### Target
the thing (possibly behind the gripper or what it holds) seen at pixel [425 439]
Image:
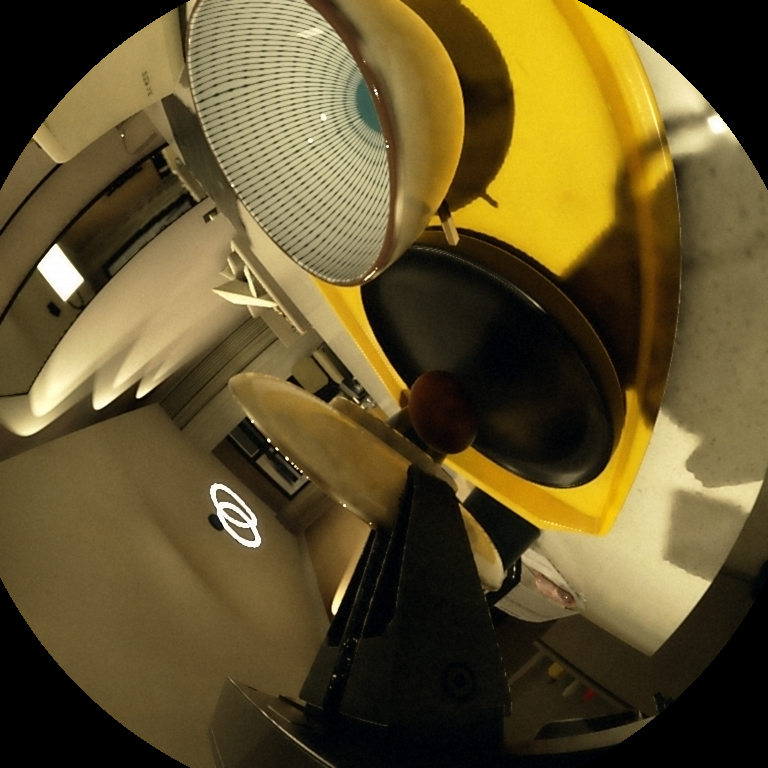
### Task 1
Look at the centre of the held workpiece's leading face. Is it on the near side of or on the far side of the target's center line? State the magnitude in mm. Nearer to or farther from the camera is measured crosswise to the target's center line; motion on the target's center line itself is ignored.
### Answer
Hard to tell from this view: probably between 26 mm to the near side and 12 mm to the near side. A closer look or another angle would help.

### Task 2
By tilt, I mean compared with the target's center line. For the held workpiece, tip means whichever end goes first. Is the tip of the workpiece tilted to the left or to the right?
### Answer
The tip is tilted to the left.

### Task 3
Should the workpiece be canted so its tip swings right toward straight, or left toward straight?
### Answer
Right

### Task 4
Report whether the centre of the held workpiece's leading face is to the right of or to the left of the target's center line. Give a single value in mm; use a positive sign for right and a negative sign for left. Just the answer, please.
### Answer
-10

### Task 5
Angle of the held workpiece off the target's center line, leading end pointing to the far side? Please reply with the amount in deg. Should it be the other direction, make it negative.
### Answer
-0.2

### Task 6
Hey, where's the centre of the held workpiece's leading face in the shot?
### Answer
(396, 445)

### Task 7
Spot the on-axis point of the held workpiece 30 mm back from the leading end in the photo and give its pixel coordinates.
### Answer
(364, 486)

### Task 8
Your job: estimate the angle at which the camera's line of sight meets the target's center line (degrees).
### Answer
78.6 degrees

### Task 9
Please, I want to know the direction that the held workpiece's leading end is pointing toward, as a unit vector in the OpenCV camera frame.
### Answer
[0.61, -0.75, 0.25]

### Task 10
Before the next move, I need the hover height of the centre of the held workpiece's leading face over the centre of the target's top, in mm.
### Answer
17 mm

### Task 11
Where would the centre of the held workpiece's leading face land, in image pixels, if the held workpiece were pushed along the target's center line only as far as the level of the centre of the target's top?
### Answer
(417, 424)

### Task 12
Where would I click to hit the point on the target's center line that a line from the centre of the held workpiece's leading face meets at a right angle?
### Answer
(405, 458)

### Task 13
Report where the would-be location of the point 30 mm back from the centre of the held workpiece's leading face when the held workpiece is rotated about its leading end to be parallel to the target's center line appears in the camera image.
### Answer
(358, 481)
